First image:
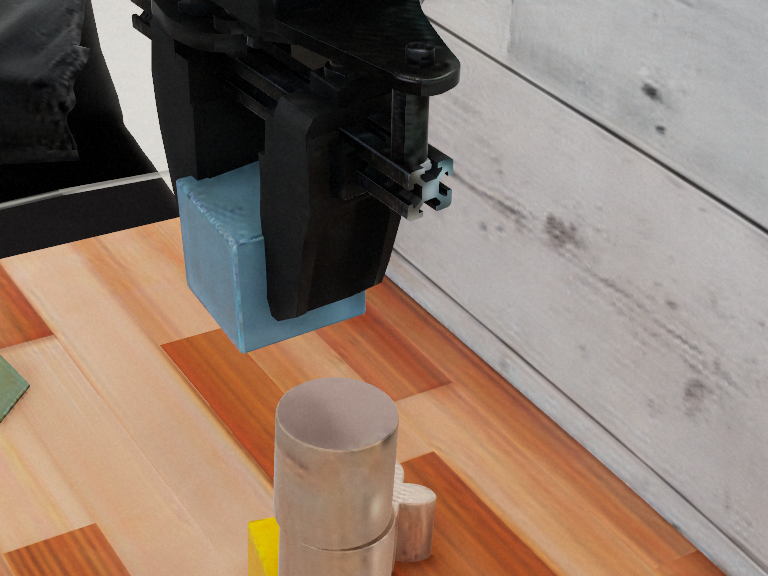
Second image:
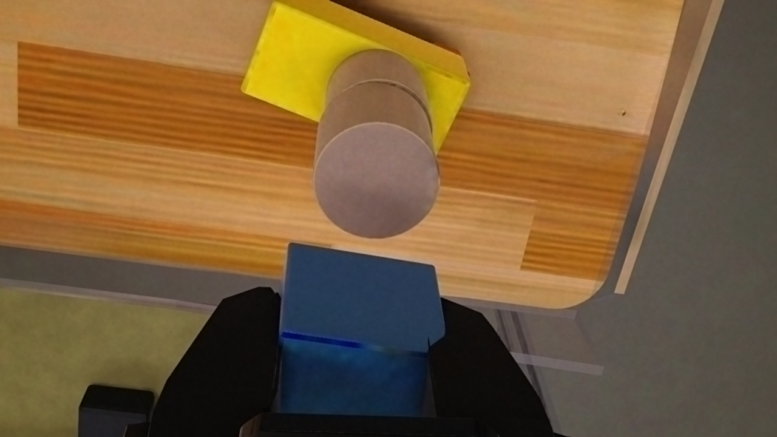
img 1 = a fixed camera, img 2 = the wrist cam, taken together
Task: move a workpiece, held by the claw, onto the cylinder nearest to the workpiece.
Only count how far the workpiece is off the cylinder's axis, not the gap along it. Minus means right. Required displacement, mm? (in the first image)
-15.2 mm

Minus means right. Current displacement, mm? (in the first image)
15.2 mm

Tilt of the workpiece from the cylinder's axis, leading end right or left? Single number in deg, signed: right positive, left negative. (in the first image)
3

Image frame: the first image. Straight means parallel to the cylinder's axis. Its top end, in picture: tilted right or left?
left

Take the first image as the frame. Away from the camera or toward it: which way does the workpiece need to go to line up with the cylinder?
away

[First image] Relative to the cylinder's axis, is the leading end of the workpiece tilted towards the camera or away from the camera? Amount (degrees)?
3° away

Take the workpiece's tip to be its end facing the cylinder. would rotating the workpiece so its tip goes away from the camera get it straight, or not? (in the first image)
no
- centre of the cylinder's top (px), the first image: (337, 412)
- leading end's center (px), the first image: (275, 300)
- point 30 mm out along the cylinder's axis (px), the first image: (343, 305)
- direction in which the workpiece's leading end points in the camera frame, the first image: [0.00, 0.81, 0.58]
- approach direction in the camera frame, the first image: [-0.06, 0.85, 0.53]
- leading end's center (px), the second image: (347, 313)
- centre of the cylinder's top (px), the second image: (376, 183)
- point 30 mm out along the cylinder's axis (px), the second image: (380, 243)
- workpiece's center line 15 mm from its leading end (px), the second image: (347, 361)
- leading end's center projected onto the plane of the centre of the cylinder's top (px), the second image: (348, 239)
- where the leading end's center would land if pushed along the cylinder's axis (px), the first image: (272, 420)

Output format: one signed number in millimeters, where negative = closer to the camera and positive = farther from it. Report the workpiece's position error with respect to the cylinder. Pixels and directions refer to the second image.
14.2
